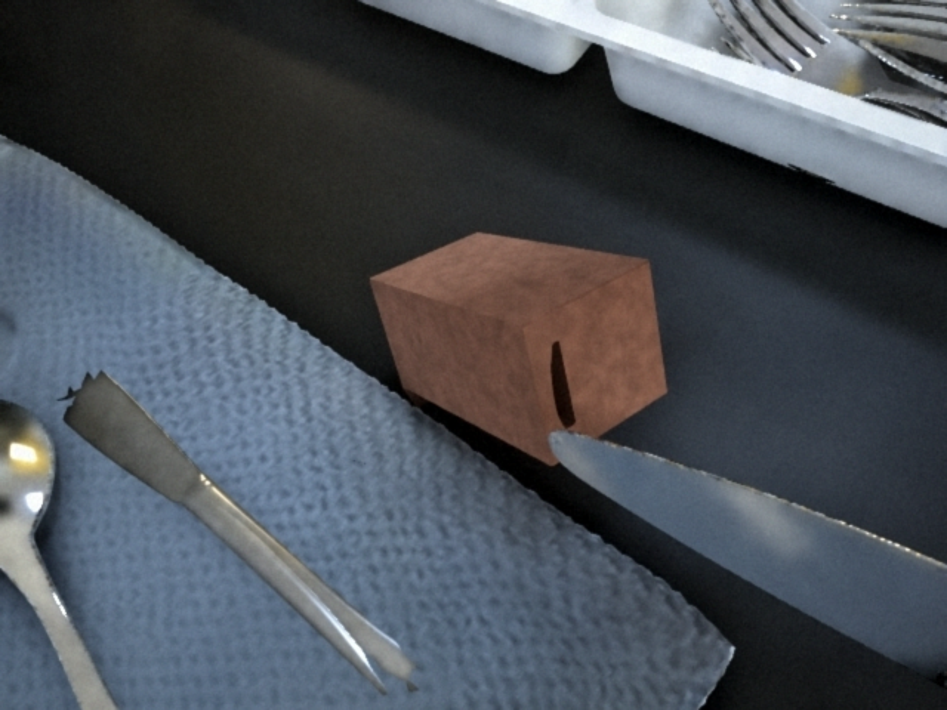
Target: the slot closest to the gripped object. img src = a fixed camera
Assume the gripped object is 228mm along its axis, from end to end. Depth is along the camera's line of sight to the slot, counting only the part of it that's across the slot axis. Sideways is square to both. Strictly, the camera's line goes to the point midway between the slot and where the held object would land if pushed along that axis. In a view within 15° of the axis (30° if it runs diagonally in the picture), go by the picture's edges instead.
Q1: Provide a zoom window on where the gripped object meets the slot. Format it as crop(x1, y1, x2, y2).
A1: crop(470, 230, 870, 630)
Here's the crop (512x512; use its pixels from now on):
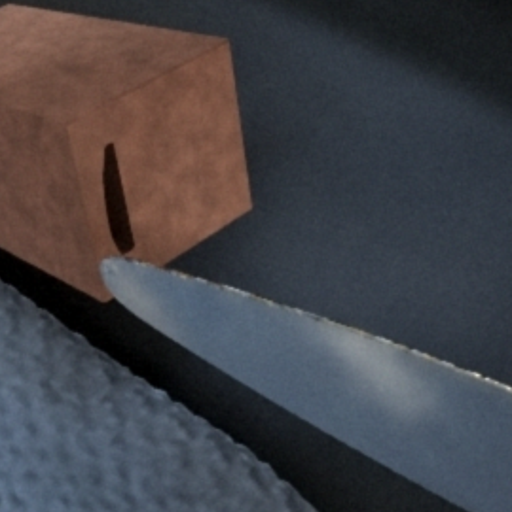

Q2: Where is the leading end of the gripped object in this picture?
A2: x=102, y=271

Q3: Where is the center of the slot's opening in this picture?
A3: x=115, y=201

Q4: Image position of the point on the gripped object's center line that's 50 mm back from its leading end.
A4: x=413, y=426

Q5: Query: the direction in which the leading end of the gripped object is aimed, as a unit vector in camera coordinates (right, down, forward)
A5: [-0.55, -0.22, 0.81]

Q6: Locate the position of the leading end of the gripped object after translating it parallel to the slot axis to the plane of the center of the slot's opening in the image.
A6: x=86, y=263

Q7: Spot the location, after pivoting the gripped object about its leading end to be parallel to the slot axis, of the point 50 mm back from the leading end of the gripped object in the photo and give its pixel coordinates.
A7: x=418, y=427

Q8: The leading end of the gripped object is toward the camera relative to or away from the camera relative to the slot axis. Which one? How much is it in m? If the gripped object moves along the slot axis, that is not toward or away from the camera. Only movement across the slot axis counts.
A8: Toward, 0.0003 m

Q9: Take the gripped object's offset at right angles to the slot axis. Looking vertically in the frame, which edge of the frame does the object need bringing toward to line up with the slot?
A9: The top edge

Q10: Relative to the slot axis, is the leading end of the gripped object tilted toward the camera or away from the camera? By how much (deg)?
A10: Away, 1°
